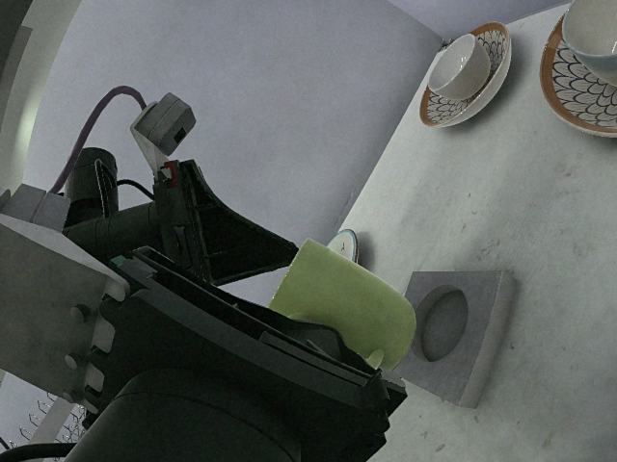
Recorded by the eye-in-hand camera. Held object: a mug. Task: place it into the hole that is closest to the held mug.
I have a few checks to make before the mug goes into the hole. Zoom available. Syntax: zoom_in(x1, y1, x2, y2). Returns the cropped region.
zoom_in(190, 152, 500, 462)
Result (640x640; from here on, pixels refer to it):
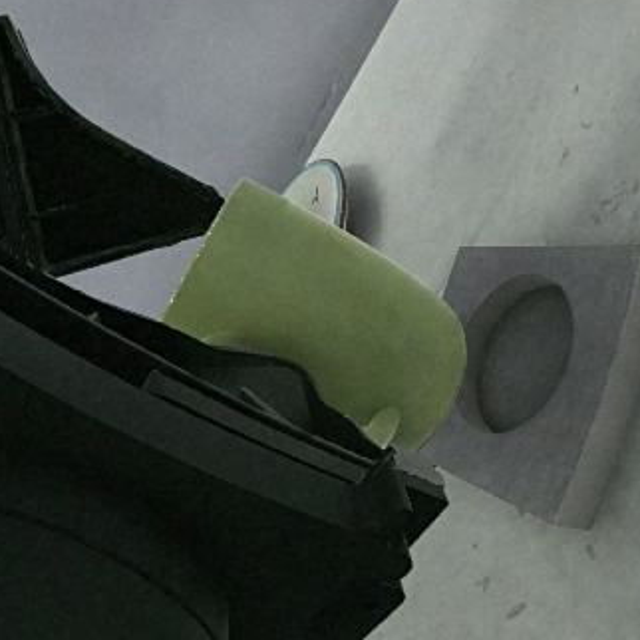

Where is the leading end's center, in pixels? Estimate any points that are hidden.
[425, 395]

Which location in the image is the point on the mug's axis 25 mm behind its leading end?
[371, 369]

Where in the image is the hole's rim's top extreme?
[536, 273]

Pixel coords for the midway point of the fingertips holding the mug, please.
[248, 380]

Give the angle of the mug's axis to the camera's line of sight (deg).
68

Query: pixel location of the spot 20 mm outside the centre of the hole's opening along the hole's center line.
[476, 338]

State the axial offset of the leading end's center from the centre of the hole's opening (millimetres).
42.1

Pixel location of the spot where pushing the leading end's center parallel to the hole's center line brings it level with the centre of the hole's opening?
[499, 420]

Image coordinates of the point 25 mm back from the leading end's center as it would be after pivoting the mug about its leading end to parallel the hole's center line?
[374, 378]

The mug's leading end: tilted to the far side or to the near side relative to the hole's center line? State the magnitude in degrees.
15° to the near side

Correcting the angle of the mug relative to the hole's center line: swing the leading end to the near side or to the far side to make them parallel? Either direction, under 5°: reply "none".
Far side

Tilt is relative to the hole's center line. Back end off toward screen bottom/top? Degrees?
Toward screen top, 5°

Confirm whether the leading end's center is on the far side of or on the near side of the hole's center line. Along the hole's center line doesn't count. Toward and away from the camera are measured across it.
Near side

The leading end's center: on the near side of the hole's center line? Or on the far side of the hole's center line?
Near side

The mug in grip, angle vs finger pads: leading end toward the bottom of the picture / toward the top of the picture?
Up

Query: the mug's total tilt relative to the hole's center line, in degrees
15
